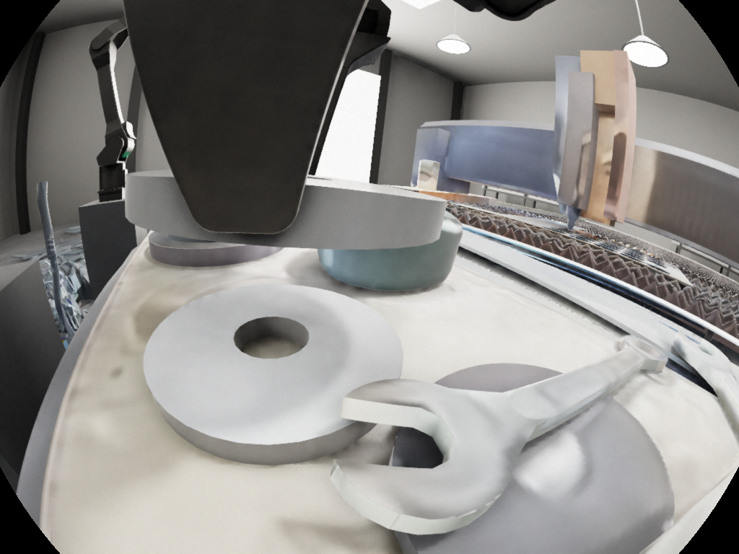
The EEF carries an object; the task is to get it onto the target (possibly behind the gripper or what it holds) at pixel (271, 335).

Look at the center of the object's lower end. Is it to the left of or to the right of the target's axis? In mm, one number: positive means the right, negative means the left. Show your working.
Bottom at (284, 206), target at (271, 335)
Gap along the axis ≈ 35.6 mm
Pushed straight on, it lands at (284, 333)
Its miss has a component of 13.0 px to the right
Scale that way ≈ 3.47 px/mm
Offset = 13.0 / 3.47 = 3.7 mm
=> 3.7

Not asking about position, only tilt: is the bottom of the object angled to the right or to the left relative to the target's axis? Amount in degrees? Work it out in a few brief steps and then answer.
Bottom at (284, 206)
10 mm back along its center line: (289, 165)
If it were straight, that would be at (286, 165)
The difference has a component of 2.2 px to the right
At about 4.17 px/mm, that's 2.2 / 4.17 = 0.5 mm
Its rear end leans asin(0.5 / 10) = 3° that way, so its bottom points to the left
=> Left, 3°
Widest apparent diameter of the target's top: 260 px
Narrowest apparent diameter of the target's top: 159 px
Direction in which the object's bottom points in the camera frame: [-0.16, 0.93, 0.33]
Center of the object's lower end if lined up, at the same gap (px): (269, 206)
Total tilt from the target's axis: 3°
